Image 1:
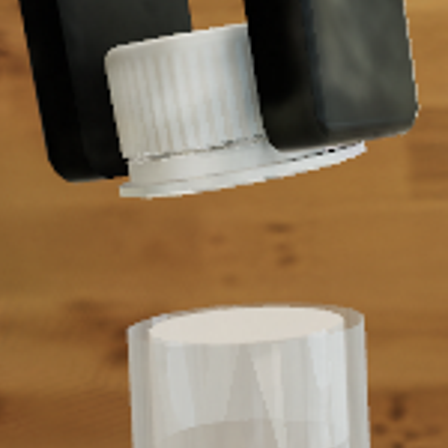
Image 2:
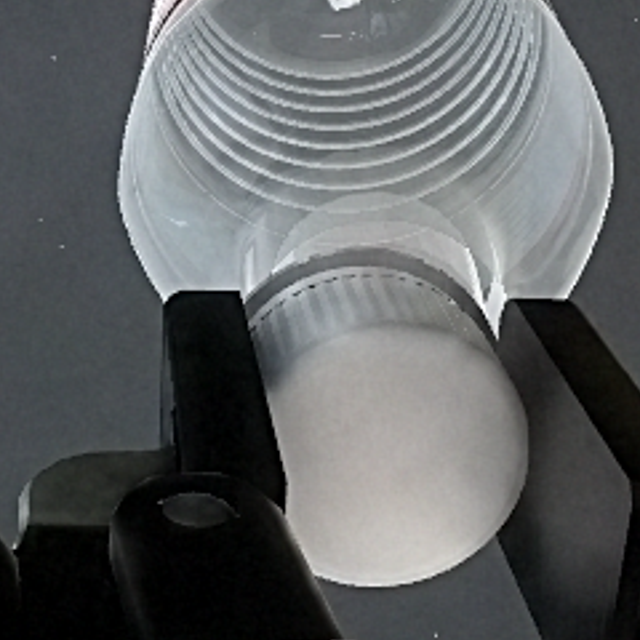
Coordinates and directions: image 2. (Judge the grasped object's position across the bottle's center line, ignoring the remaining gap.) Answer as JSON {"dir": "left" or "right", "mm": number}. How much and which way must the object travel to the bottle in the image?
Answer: {"dir": "right", "mm": 3}

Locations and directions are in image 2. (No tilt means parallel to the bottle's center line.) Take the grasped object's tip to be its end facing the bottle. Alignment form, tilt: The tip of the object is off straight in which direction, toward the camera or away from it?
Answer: The tip is off straight by 2.5° away from the camera.

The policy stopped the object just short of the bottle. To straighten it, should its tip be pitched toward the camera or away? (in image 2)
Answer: Its tip should be pitched toward the camera.

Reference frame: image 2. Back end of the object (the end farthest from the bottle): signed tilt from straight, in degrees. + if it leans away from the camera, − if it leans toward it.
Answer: -2.5°

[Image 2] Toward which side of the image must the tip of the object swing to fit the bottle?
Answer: Right

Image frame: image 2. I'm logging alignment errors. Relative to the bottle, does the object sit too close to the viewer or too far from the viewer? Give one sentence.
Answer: It sits too close to the viewer.
